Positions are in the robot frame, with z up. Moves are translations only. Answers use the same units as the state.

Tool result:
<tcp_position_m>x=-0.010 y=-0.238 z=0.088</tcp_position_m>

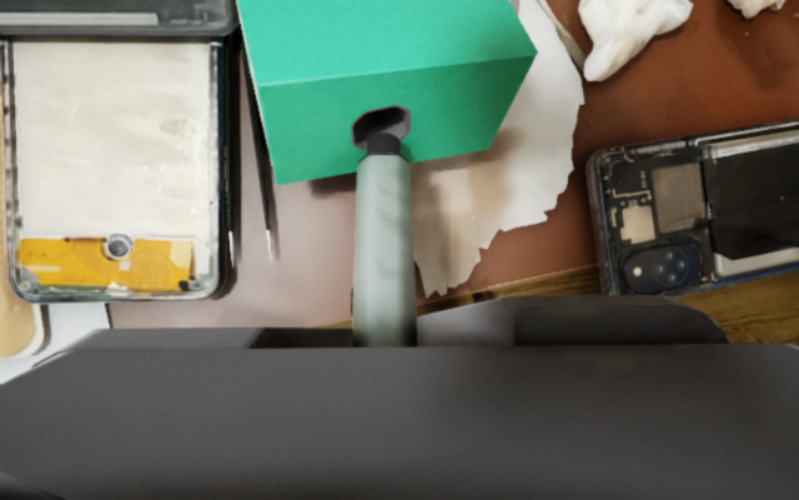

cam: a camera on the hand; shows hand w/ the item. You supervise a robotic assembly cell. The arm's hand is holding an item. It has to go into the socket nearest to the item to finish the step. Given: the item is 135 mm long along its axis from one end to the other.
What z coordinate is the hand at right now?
0.088
